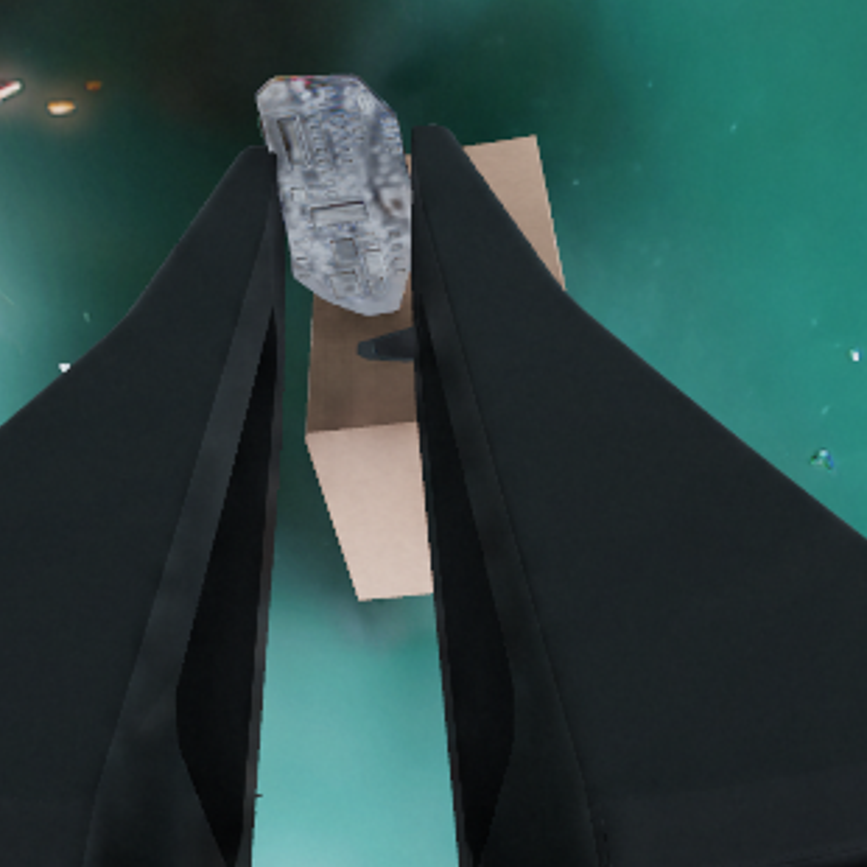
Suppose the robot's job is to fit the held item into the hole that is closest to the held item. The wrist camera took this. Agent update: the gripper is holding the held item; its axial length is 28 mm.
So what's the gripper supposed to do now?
Shift the held item 6 mm right and 1 mm toward the camera. Then push it straight in.

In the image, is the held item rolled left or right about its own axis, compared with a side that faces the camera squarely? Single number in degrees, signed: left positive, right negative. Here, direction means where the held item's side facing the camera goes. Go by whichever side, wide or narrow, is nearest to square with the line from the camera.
10.0
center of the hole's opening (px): [447, 339]
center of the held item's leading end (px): [376, 312]
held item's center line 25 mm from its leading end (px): [320, 105]
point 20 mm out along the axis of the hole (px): [416, 184]
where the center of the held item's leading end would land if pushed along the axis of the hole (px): [383, 344]
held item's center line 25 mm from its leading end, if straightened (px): [327, 105]
